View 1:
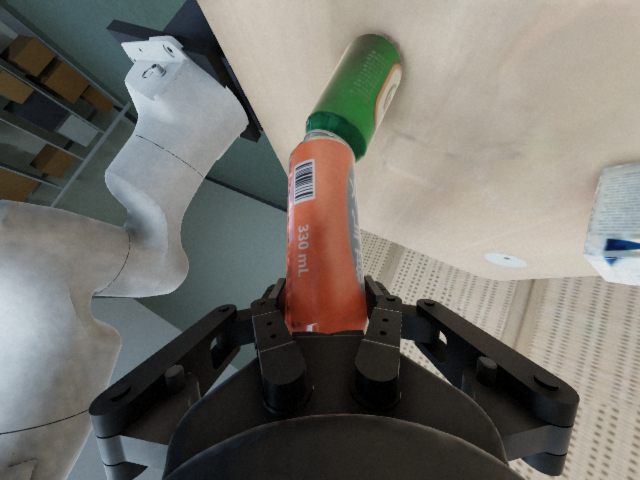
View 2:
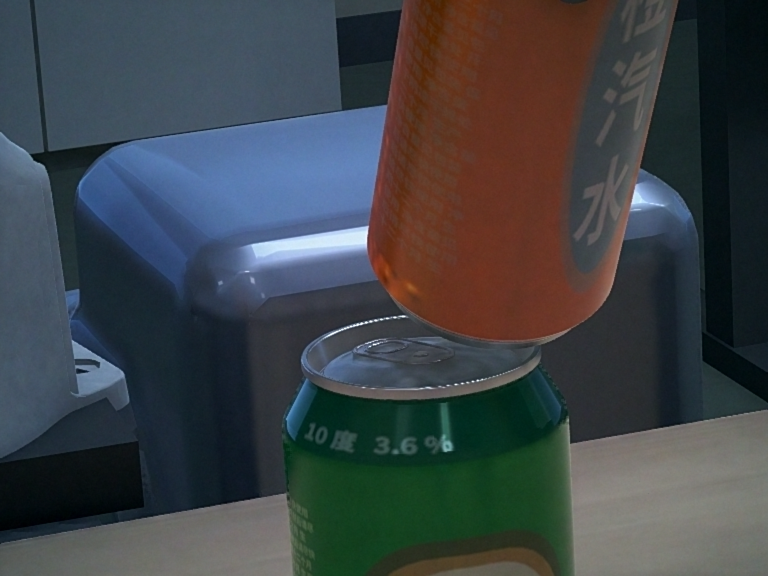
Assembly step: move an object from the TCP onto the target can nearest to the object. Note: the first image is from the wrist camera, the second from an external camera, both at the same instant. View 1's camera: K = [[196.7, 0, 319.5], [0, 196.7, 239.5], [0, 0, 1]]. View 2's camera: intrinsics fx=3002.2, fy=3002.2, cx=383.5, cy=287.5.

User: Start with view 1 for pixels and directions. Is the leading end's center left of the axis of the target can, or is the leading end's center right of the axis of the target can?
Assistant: Left
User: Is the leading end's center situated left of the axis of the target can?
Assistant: Yes
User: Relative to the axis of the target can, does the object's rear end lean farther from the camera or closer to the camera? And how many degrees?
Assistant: Closer, 13°
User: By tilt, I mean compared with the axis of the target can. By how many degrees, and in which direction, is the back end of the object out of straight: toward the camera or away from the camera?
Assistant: 13°, toward the camera
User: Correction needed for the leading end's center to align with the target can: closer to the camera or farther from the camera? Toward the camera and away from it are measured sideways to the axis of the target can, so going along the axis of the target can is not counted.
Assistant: Farther
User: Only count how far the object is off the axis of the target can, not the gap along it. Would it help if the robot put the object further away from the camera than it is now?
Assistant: Yes
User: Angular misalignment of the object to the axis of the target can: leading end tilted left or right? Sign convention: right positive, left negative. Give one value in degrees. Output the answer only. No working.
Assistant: -24
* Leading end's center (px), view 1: (321, 156)
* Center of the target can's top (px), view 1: (328, 154)
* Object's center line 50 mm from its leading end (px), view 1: (322, 208)
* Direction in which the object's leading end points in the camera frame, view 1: [-0.02, -0.96, 0.27]
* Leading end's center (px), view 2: (486, 278)
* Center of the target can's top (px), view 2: (420, 349)
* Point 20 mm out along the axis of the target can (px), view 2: (415, 265)
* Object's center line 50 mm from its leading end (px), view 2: (519, 107)
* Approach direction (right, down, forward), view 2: [0.06, 0.95, 0.29]
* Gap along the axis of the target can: 14.8 mm
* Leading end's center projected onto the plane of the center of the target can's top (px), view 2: (489, 340)
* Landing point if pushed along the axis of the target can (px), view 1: (328, 143)
